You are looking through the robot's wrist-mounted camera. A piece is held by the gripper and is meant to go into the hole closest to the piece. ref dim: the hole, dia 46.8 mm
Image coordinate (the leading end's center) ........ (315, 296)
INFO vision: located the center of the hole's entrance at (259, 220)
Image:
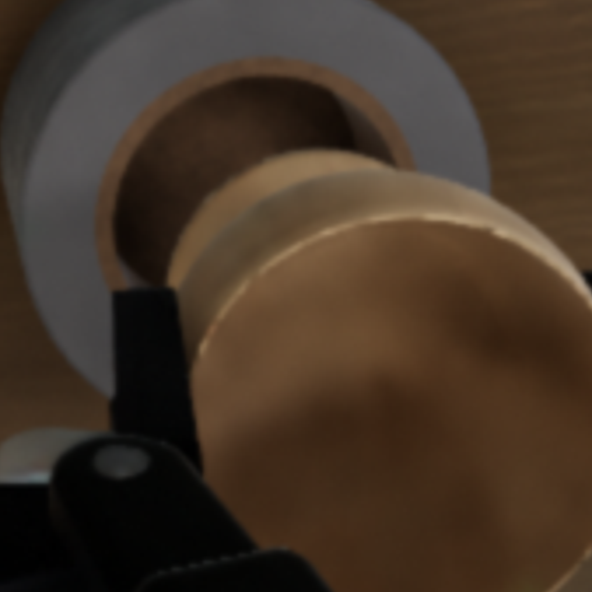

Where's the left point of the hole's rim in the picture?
(113, 224)
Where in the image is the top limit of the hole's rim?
(264, 75)
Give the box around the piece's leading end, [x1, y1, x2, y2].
[165, 148, 464, 439]
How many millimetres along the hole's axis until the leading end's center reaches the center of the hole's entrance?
34.3 mm
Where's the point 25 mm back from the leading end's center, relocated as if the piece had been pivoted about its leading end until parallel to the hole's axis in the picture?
(370, 367)
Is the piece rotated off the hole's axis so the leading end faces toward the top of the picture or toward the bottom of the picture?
down
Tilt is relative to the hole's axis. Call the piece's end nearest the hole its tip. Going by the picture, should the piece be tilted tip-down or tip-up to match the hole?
tip-up
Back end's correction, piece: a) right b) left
a
